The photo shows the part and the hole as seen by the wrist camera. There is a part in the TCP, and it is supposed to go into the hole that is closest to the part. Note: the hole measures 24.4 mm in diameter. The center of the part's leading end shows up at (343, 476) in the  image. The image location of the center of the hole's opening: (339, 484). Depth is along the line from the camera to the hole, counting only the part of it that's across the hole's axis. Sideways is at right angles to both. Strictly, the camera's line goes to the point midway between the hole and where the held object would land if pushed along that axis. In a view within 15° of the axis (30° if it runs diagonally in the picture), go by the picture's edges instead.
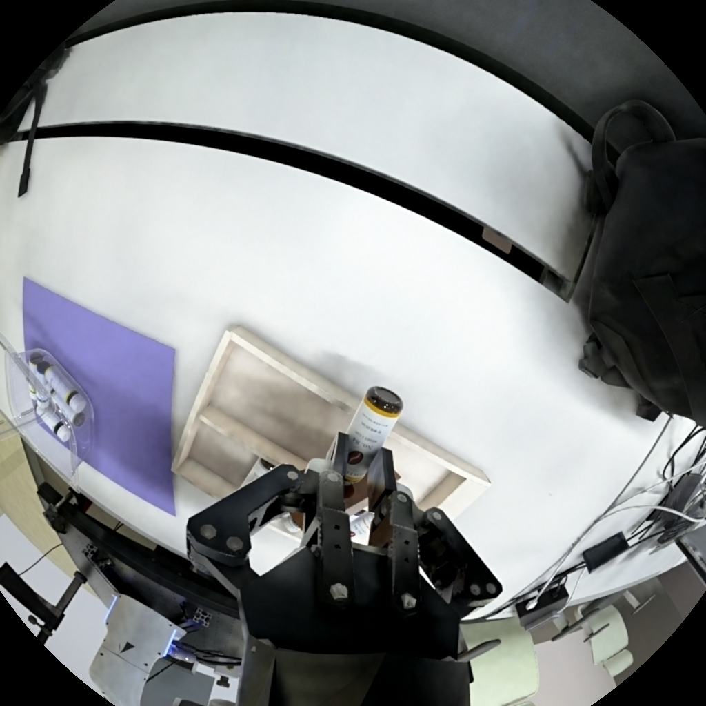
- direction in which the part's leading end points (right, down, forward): [-0.38, 0.87, 0.31]
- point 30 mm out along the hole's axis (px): (364, 457)
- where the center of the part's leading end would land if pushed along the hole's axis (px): (336, 483)
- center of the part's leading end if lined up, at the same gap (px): (346, 477)
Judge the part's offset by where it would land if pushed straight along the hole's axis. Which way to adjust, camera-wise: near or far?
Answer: Far.
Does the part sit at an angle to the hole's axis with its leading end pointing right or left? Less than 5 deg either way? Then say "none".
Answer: right
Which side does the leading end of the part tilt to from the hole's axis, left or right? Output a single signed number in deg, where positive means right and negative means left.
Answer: 10.1
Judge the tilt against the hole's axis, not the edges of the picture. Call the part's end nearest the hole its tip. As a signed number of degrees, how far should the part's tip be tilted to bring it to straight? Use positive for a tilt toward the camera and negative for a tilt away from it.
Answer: +6.1°
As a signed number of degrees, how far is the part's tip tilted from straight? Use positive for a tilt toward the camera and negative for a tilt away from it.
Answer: -6.1°
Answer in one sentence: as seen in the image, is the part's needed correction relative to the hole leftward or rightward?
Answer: Its needed correction is rightward.
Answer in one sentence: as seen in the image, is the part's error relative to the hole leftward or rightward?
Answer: Its error is leftward.
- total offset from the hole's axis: 3 mm
